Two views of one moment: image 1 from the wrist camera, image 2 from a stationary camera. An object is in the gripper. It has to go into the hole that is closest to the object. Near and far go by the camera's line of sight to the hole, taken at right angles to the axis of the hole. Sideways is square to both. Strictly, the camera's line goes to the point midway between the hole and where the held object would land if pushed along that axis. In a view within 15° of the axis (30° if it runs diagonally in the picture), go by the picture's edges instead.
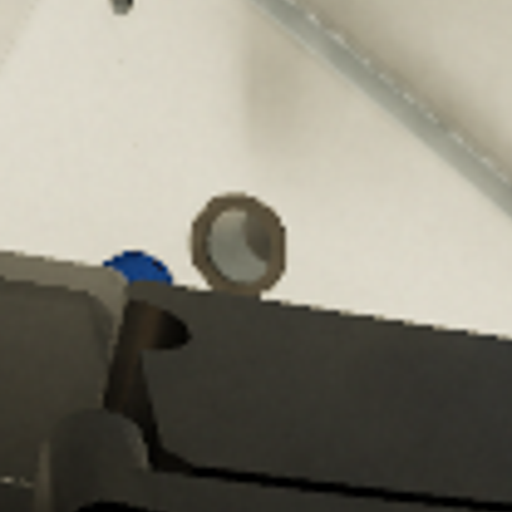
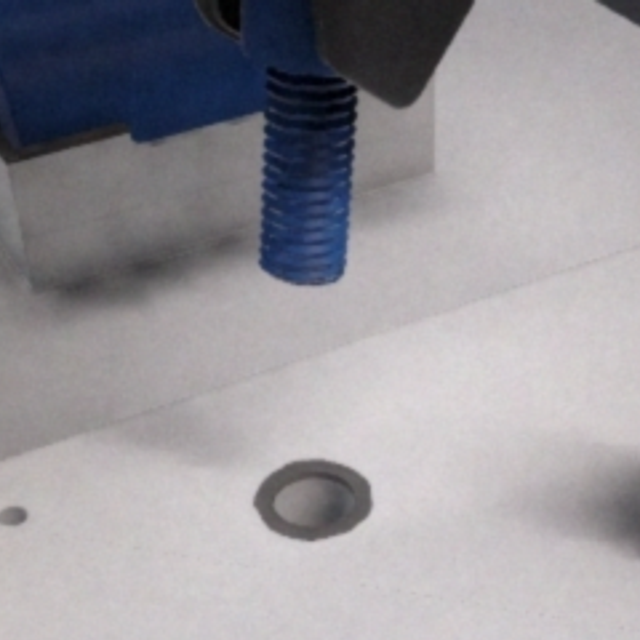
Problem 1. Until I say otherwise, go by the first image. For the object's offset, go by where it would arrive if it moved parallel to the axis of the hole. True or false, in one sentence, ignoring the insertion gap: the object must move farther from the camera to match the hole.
True, it must move farther from the camera.
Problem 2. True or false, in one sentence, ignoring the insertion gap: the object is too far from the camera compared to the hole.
False, it is not too far from the camera.
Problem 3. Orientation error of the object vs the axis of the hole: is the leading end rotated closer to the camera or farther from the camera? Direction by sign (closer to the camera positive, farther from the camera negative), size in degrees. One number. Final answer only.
-7.5
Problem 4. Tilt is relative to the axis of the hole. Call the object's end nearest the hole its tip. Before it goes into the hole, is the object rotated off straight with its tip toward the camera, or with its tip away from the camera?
It's rotated with its tip away from the camera.
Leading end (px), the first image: [138, 290]
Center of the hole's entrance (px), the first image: [238, 247]
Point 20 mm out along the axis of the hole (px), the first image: [148, 284]
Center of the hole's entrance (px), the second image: [313, 498]
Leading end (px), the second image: [302, 269]
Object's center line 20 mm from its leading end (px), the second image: [316, 56]
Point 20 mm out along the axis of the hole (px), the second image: [304, 343]
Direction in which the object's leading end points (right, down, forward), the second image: [-0.09, 0.81, 0.57]
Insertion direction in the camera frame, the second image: [0.02, 0.73, 0.68]
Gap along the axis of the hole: 2.64 cm
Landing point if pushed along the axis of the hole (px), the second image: [315, 480]
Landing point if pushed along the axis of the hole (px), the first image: [259, 239]
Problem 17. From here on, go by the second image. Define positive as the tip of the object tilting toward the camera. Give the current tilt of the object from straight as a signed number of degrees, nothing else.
7.2
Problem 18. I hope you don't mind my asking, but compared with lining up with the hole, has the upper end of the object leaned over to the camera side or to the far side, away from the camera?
Far side
